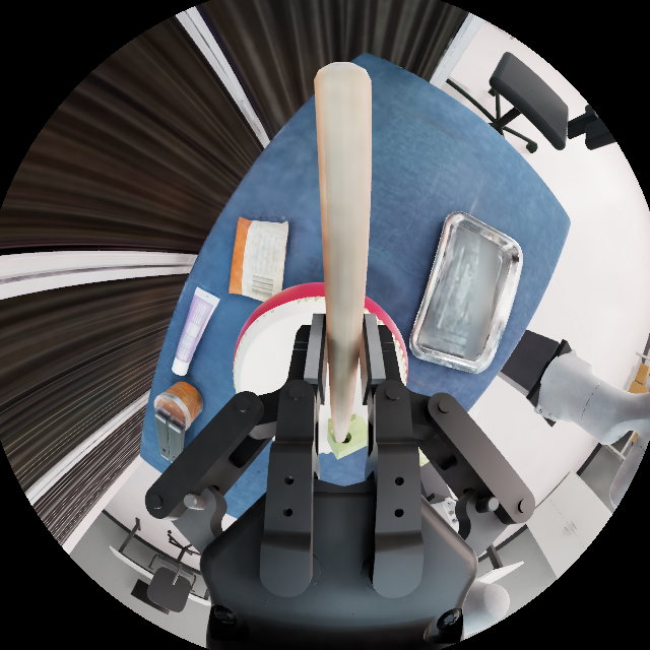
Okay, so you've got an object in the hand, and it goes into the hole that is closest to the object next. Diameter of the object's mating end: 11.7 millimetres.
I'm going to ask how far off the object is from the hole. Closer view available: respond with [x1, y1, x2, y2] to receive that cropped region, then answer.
[280, 390, 390, 500]
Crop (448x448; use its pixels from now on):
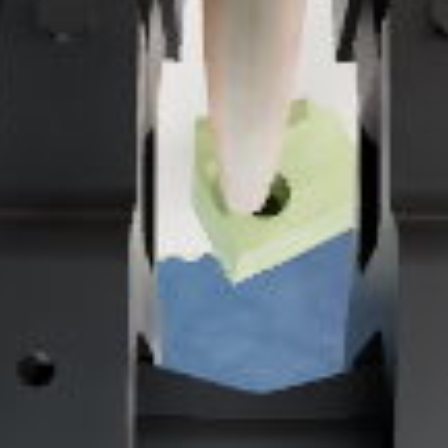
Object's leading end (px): [244, 196]
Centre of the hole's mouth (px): [263, 192]
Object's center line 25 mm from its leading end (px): [246, 155]
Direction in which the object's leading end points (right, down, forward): [0.04, 0.73, 0.68]

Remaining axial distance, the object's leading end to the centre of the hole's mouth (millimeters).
Can't tell exactly at this size: about 0 to 17 mm. A closer look would settle it.
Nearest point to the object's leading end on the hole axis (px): [264, 188]
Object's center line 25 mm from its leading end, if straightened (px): [253, 161]
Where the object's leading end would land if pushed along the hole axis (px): [243, 200]

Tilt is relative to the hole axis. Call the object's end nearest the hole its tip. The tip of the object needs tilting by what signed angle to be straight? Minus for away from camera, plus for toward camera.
-2°

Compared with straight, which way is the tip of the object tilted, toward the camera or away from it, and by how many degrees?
Toward the camera, 2°

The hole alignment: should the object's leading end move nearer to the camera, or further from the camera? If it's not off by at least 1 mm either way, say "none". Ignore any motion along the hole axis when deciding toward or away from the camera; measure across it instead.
Further

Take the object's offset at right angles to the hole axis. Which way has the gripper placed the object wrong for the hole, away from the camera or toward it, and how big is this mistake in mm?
Toward the camera, 3.0 mm.
